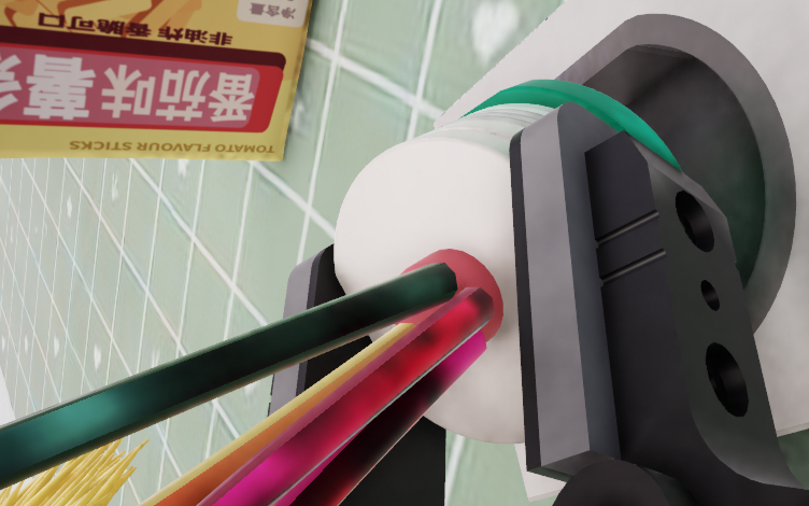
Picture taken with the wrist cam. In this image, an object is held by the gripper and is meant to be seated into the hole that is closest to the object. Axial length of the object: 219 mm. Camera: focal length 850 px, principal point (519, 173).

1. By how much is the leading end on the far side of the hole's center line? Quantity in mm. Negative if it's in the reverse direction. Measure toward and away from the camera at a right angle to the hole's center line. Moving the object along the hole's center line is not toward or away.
6
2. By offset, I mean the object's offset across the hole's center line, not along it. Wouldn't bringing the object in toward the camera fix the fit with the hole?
Yes
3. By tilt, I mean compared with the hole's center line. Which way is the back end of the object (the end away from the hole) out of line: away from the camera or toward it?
Toward it
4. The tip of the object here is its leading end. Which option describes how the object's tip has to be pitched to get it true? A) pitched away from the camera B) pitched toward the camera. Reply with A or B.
B
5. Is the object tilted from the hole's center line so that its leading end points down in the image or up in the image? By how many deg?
up, 17°
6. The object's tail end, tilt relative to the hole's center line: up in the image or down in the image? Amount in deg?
down, 17°
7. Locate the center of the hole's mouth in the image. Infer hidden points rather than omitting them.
(634, 198)
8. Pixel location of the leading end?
(557, 227)
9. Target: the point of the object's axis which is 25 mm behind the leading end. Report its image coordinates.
(459, 297)
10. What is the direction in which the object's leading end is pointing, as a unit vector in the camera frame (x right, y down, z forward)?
[0.49, -0.27, 0.83]
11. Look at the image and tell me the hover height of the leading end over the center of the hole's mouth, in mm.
9 mm
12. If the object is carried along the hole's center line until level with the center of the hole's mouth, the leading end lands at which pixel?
(602, 225)
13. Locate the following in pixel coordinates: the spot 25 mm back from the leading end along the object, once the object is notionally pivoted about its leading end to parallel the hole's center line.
(403, 232)
